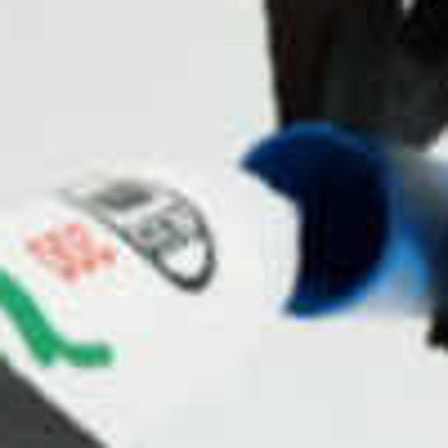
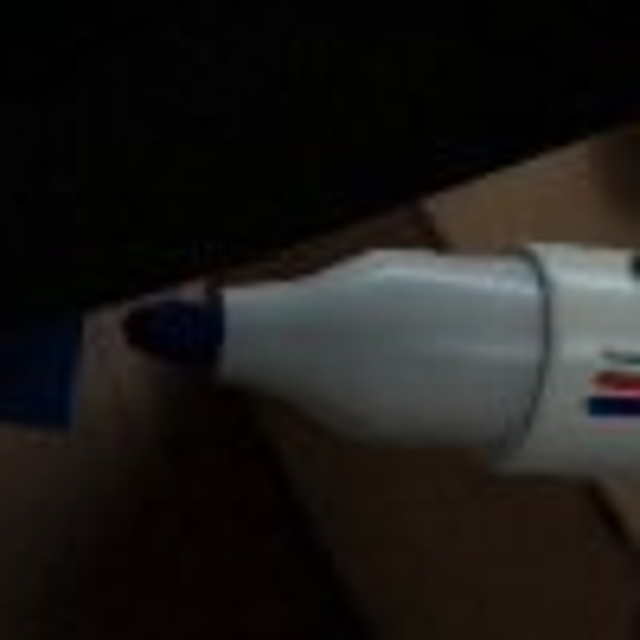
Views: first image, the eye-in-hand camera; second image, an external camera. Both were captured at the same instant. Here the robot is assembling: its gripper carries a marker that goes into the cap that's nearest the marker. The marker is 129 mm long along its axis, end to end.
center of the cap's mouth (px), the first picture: x=308, y=220
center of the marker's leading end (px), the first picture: x=287, y=213
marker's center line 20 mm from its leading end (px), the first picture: x=197, y=258
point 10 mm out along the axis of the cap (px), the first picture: x=260, y=212
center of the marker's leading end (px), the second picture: x=121, y=326
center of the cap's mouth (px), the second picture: x=80, y=314
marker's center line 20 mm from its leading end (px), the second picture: x=402, y=349
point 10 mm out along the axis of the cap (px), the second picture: x=227, y=327
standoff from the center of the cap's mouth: 2.9 mm
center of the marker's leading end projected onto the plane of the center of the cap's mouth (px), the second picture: x=79, y=322
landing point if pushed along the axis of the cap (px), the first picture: x=300, y=215

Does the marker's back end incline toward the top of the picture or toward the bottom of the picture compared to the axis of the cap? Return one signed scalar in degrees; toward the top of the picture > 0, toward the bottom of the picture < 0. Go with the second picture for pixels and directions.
0.6

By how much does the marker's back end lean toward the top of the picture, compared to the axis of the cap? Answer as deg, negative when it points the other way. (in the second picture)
0.6

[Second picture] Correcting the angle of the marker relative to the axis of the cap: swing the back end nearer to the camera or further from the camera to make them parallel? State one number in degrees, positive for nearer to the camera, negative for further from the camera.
12.6

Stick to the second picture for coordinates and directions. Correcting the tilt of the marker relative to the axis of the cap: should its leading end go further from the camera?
yes
